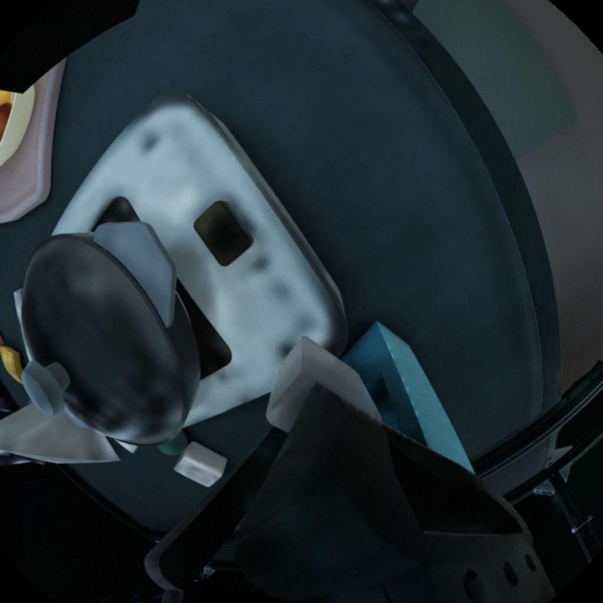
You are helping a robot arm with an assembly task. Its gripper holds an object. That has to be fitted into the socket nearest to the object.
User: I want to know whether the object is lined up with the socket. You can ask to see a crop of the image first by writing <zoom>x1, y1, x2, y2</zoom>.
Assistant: <zoom>270, 350, 460, 540</zoom>
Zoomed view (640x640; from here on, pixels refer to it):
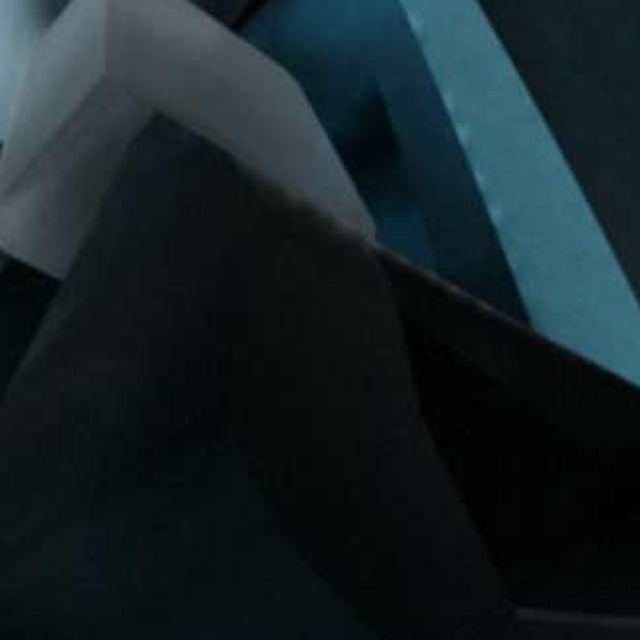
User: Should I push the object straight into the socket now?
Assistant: Not yet. Tilt the object's tail end 2.1° farther from the camera, pivoting on its leading end. Turn it 10.1° clockwise, as seen from its tail end. Move the object 2 mm up in the image and 2 mm closer to the camera. Then guide it straight in.
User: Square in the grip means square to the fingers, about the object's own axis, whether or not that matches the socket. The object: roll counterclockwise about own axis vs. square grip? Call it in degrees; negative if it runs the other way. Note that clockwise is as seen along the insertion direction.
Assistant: 8.6
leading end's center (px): (279, 206)
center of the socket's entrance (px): (339, 225)
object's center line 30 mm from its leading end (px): (91, 95)
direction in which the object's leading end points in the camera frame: [0.80, 0.58, 0.18]
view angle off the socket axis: 55.8°
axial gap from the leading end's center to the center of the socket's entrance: 8 mm
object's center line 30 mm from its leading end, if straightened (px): (89, 94)
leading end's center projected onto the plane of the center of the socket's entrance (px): (326, 232)
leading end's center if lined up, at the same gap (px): (292, 198)
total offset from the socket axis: 3 mm
